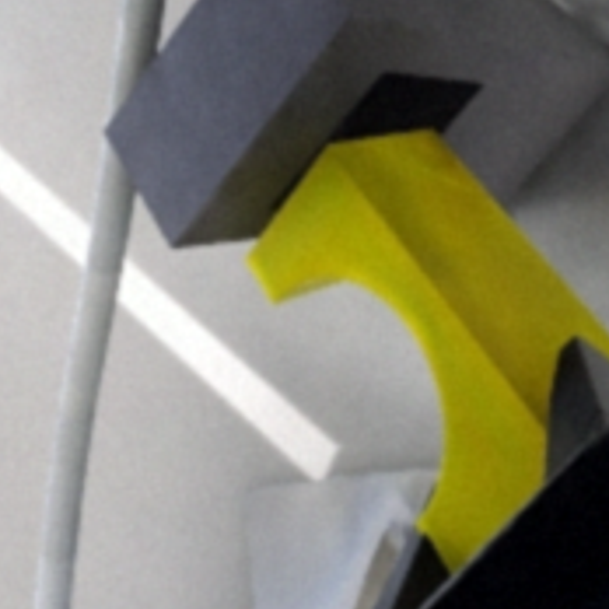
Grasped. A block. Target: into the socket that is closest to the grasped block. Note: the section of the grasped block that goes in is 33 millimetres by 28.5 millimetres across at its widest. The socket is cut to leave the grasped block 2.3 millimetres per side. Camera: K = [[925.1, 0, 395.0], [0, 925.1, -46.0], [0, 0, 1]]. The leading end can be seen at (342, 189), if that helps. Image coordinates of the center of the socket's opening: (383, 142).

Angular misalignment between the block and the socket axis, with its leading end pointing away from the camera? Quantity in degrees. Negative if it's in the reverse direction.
-1
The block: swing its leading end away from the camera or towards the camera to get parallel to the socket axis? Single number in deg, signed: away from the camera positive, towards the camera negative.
1
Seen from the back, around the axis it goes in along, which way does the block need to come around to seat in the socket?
Clockwise
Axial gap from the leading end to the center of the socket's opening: 1.4 mm
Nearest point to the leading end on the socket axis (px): (387, 147)
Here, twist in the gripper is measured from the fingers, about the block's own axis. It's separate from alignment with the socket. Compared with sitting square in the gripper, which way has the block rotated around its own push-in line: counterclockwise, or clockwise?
It has rotated counterclockwise, by 7 degrees.
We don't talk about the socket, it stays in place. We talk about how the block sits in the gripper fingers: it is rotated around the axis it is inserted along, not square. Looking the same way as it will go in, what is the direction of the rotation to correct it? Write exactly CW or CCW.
CW
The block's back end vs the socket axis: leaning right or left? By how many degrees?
0°
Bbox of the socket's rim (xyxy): [268, 70, 485, 209]
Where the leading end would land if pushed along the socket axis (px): (338, 184)
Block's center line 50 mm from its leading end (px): (518, 424)
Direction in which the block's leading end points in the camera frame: [-0.59, -0.62, 0.52]
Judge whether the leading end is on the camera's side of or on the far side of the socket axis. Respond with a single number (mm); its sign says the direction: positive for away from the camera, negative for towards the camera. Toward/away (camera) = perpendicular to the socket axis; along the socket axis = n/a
1.9
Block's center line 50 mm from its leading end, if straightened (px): (516, 426)
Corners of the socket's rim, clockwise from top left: (378, 70), (485, 83), (387, 200), (268, 209)
